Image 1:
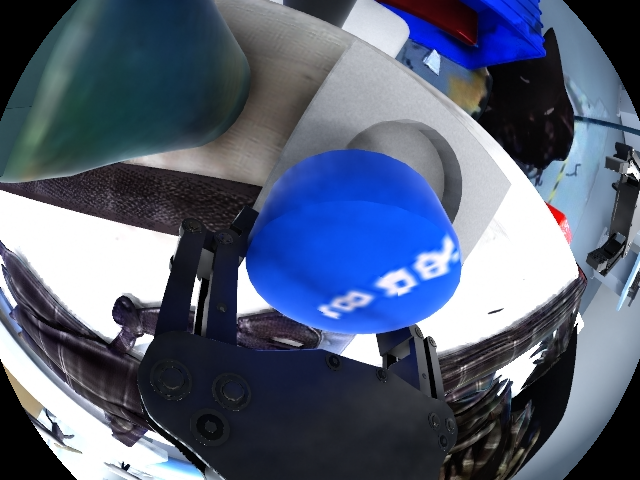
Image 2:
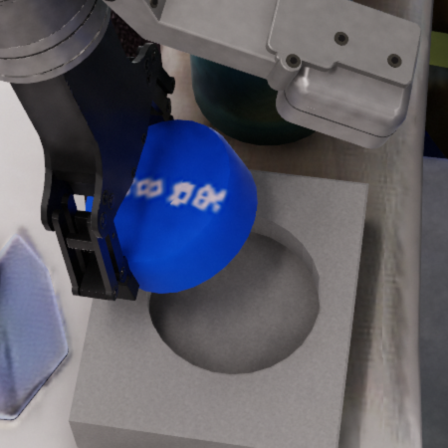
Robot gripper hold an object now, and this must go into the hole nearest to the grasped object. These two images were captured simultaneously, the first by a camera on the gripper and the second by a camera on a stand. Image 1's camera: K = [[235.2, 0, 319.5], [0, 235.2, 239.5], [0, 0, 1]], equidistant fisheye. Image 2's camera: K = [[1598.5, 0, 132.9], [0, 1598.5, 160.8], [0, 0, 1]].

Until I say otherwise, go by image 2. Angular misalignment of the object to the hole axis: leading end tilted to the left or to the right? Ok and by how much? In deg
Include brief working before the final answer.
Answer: Leading end at [182, 219]
30 mm back along its center line: [151, 185]
If it were straight, that would be at [179, 188]
The difference has a component of 28.0 px to the left
At about 2.33 px/mm, that's 28.0 / 2.33 = 12.0 mm
Its rear end leans asin(12.0 / 30) = 24° that way, so its leading end points to the right
Answer: 24° right
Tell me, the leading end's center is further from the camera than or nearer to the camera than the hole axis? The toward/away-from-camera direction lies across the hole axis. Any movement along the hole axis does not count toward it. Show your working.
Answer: Image 2: leading end at [182, 219], hole at [233, 291]
Image 1: leading end at [352, 234], hole at [403, 196]
Let g be the gap along the axis, d the offset away from image 2's camera, and s the offset to the right in image 2
s ≈ -20.3 mm
In image 2 it looks 32.7 mm out along the axis: 0.4 g + 0.92 d + 0.03 s = 32.7
In image 1 it looks -10.7 mm out along the axis: 0.51 g - 0.86 d - 0.1 s = -10.7
Solving: g = 20.8 mm, d = 27.2 mm
Answer: further
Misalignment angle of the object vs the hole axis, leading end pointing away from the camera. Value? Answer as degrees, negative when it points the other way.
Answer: -8
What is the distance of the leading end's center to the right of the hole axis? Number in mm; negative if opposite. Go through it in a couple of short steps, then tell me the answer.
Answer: Leading end at [182, 219], hole at [233, 291]
Gap along the axis ≈ 20.9 mm
Pushed straight in, it lands at [184, 239]
Its miss has a component of 45.0 px to the left
Scale that way ≈ 2.22 px/mm
Offset = 45.0 / 2.22 = 20.3 mm
Answer: -20.3
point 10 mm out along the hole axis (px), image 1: [413, 201]
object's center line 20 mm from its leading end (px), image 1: [350, 274]
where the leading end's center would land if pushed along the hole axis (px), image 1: [341, 218]
